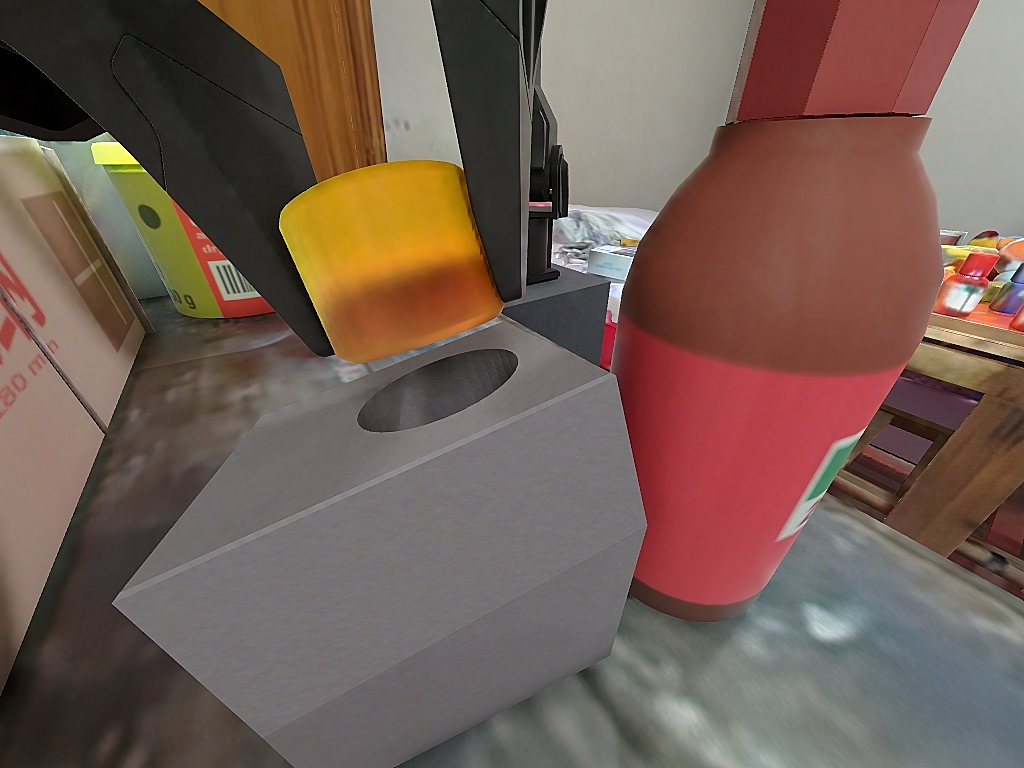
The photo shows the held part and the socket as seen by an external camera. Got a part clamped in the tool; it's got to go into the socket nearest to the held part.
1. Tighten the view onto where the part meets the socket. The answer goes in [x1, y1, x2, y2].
[250, 100, 620, 470]
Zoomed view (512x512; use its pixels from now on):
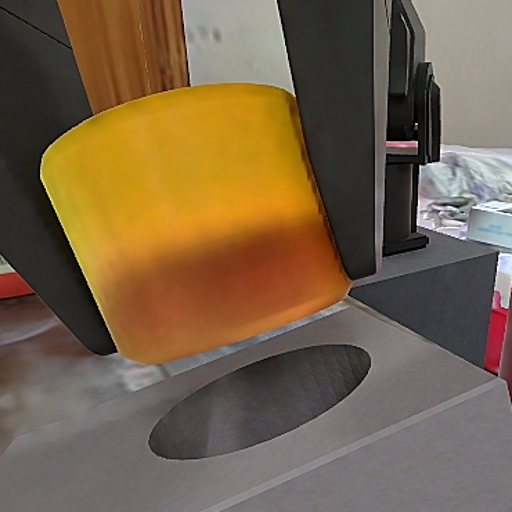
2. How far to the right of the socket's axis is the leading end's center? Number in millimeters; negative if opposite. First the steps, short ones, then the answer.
Leading end at [247, 327], socket at [261, 392]
Gap along the axis ≈ 10.2 mm
Pushed straight in, it lands at [272, 389]
Its miss has a component of 11.9 px to the right
Scale that way ≈ 6.67 px/mm
Offset = 11.9 / 6.67 = 1.8 mm
So: +1.8
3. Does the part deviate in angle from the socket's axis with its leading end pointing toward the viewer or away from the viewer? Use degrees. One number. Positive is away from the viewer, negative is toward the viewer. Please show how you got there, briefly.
If it were straight, the part would be seen about 78° from end-on
It's seen about 86° from end-on
Its back end leans 86 - 78 = 8° away from the viewer, so its leading end points toward the viewer
So: -8
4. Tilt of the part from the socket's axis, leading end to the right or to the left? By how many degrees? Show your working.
Leading end at [247, 327]
20 mm back along its center line: [194, 185]
If it were straight, that would be at [187, 184]
The difference has a component of 6.1 px to the right
At about 7.73 px/mm, that's 6.1 / 7.73 = 0.8 mm
Its back end leans asin(0.8 / 20) = 2° that way, so its leading end points to the left
So: Left, 2 degrees
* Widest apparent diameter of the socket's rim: 238 px
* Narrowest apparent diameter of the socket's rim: 78 px
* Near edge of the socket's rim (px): [278, 436]
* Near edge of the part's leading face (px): [254, 337]
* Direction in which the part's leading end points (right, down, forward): [0.29, 0.92, 0.26]
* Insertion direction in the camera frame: [0.29, 0.87, 0.39]
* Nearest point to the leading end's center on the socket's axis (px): [235, 331]
